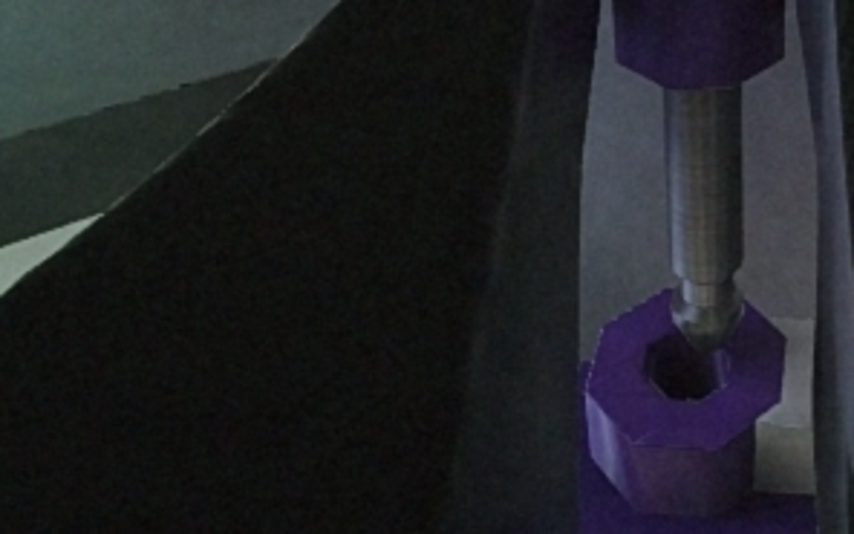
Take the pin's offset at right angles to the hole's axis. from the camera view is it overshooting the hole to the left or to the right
to the right

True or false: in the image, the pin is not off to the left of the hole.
True

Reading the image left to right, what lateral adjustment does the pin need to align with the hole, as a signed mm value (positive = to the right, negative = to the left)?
-2.2 mm

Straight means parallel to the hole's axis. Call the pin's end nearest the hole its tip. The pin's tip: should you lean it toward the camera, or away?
away

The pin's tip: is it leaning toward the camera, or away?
toward
